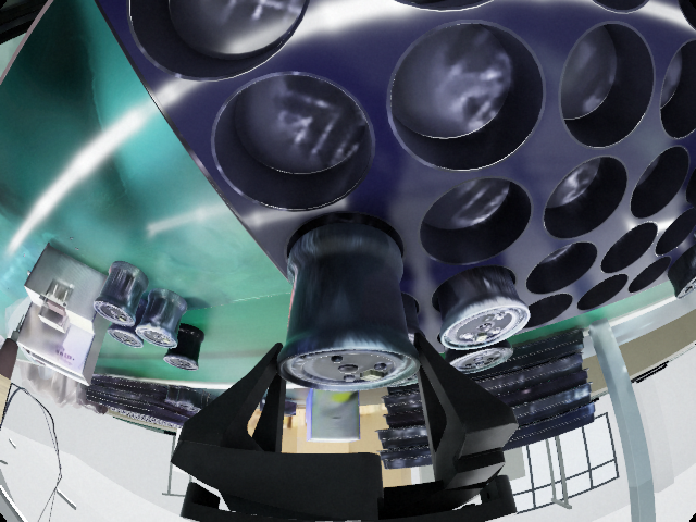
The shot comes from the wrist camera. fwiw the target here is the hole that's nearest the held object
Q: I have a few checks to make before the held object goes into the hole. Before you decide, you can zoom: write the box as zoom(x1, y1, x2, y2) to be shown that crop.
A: zoom(200, 150, 510, 460)
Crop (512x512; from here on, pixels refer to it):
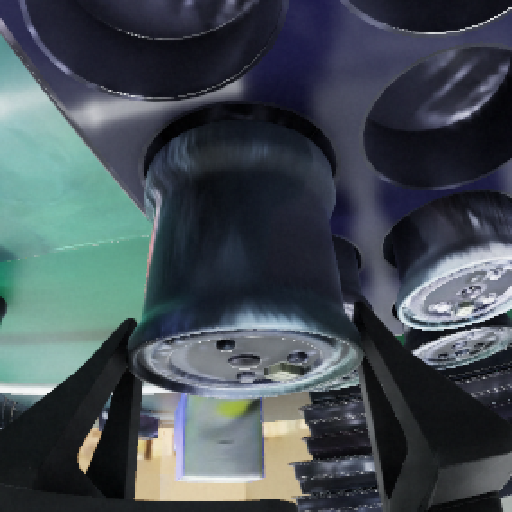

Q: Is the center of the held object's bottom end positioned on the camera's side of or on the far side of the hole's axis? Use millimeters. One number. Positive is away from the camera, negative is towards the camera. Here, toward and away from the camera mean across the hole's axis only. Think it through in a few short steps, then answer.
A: Leading end at (239, 185), hole at (239, 175)
Gap along the axis ≈ 2.4 mm
Pushed straight in, it lands at (239, 180)
Its miss has a component of 5.5 px away from the camera
Scale that way ≈ 1.69 px/mm
Offset = 5.5 / 1.69 = 3.3 mm
Final answer: 3.3

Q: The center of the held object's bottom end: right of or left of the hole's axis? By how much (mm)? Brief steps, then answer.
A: Leading end at (239, 185), hole at (239, 175)
Gap along the axis ≈ 2.4 mm
Pushed straight in, it lands at (239, 180)
Its miss has a component of 0.6 px left
Scale that way ≈ 2.62 px/mm
Offset = 0.6 / 2.62 = 0.2 mm
Final answer: 0.2 mm left
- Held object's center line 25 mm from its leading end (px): (241, 241)
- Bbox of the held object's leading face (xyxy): [147, 117, 331, 236]
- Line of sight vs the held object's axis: 51 deg
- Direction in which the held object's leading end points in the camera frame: [-0.03, -0.77, 0.63]
